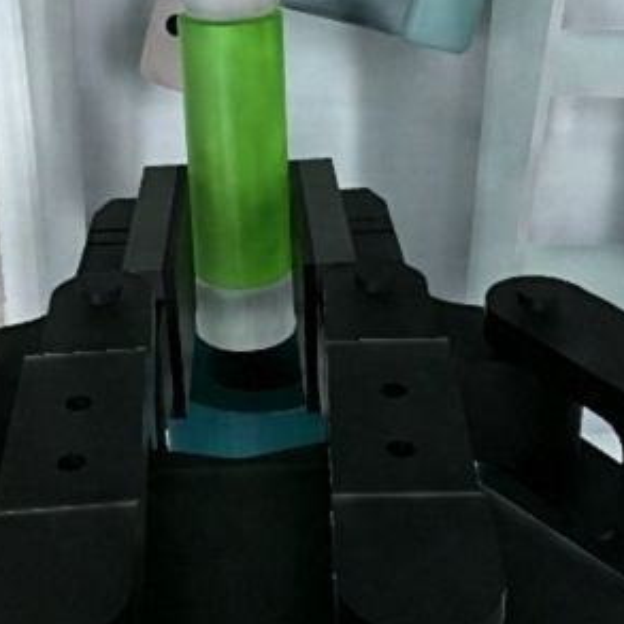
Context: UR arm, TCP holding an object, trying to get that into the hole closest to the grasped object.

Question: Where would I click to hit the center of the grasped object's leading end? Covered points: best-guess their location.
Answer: (246, 329)

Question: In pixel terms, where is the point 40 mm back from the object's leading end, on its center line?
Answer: (233, 79)

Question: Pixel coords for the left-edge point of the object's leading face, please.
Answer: (197, 331)

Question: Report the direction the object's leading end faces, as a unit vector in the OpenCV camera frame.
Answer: [0.04, 0.91, 0.41]

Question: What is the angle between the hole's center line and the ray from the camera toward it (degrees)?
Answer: 61°

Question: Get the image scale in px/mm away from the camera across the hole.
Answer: 3.1

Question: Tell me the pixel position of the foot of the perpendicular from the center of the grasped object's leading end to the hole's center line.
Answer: (258, 340)

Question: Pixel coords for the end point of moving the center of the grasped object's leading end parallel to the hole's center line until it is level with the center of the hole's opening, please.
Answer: (247, 352)

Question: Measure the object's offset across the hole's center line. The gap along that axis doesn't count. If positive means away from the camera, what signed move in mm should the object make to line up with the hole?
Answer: -3.9 mm

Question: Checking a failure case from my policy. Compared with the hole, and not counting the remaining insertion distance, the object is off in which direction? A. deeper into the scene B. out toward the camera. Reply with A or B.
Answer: A

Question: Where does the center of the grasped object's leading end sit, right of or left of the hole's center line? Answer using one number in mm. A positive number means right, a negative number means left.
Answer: -1.8

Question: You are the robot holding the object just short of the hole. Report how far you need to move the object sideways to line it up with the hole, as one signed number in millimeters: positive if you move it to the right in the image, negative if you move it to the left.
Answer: +1.8 mm

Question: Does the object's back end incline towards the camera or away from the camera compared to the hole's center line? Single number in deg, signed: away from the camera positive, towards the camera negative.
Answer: 0
